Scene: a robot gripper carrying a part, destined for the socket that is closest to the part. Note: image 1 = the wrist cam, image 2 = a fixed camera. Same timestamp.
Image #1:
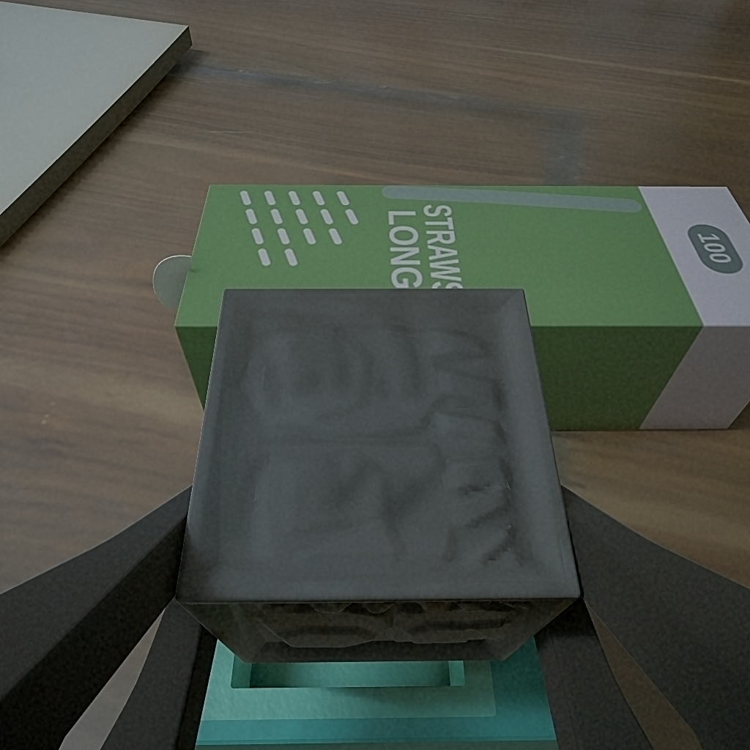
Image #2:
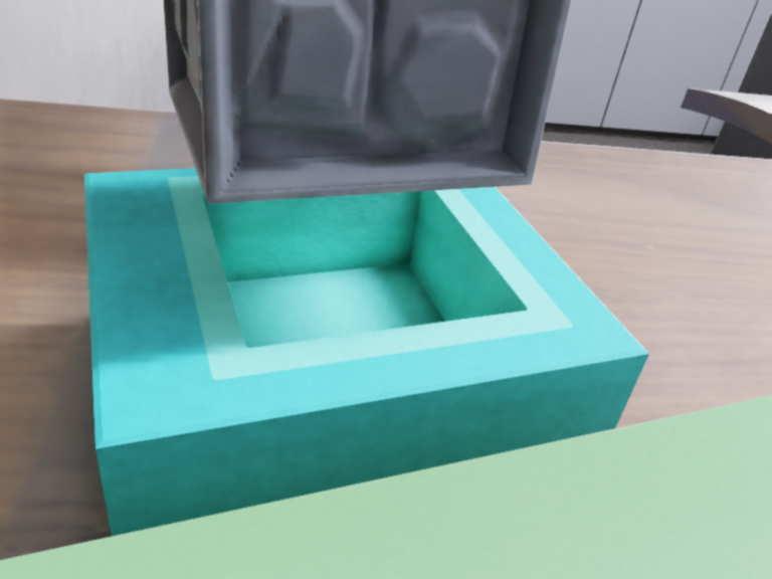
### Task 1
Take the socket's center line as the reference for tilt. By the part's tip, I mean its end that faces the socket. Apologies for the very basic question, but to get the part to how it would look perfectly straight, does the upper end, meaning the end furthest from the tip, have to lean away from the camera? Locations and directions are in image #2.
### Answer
No

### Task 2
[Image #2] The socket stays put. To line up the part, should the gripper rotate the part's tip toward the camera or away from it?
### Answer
Rotate the tip 5.4° away from the camera.

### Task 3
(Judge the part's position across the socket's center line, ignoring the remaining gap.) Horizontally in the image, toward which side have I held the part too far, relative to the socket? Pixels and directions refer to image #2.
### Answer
The left.

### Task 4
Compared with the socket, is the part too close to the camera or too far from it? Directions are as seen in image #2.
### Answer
Too close

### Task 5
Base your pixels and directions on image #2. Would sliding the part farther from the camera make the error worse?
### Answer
No

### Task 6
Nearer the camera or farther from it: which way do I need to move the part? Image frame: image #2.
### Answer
Farther from it.

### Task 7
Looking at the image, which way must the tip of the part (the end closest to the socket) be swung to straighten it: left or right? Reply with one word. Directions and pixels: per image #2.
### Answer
left

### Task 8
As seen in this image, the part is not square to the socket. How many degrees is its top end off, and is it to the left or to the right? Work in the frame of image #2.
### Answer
1.5 degrees, to the left

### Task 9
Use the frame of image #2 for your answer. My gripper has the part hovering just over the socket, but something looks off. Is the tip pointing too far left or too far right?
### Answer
Too far right.
